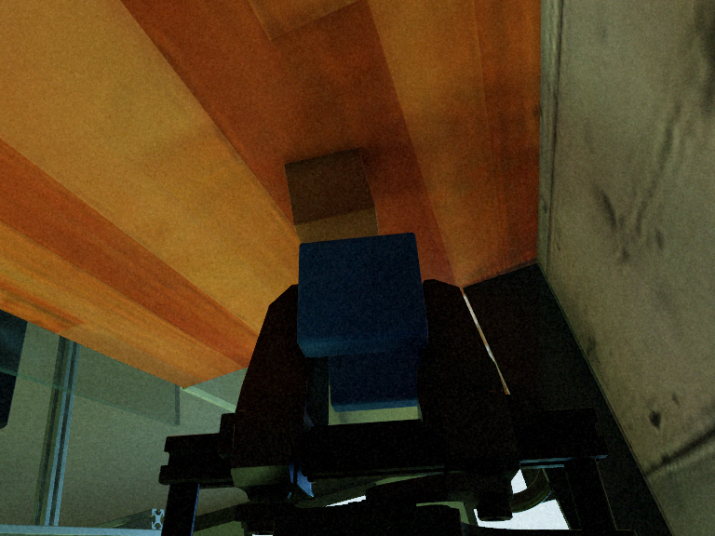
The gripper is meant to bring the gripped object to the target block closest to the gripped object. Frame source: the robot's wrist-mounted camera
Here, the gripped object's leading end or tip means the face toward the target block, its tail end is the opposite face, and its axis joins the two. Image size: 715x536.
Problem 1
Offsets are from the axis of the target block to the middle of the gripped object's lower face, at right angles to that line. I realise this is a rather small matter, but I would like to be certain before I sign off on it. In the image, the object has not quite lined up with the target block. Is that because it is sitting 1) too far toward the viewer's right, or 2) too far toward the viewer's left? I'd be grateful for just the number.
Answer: 1

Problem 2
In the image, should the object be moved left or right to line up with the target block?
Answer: Left

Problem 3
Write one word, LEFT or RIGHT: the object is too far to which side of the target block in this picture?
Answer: RIGHT

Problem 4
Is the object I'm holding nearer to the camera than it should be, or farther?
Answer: It's nearer than it should be.

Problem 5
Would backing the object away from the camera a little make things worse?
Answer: No

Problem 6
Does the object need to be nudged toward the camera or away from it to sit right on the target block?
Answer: Away from it

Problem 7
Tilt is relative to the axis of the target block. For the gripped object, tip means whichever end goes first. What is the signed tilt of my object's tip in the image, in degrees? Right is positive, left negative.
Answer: 9°
